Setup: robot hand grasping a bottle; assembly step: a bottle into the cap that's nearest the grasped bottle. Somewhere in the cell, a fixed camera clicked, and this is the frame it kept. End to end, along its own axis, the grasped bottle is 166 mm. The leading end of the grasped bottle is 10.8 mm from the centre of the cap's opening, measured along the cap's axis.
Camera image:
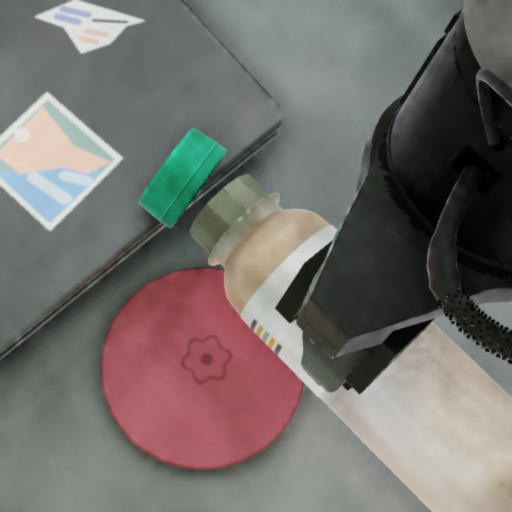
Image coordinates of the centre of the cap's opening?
(199, 189)

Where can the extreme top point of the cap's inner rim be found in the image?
(223, 156)

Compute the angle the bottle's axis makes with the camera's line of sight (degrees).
76°

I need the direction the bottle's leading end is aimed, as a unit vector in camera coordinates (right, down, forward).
[-0.70, -0.69, 0.18]

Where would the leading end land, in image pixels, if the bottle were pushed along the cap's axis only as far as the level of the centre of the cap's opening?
(199, 189)

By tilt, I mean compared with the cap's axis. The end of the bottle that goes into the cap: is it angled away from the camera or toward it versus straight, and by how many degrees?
Away from the camera, 15°

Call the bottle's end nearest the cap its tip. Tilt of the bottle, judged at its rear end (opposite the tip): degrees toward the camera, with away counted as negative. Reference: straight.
15°
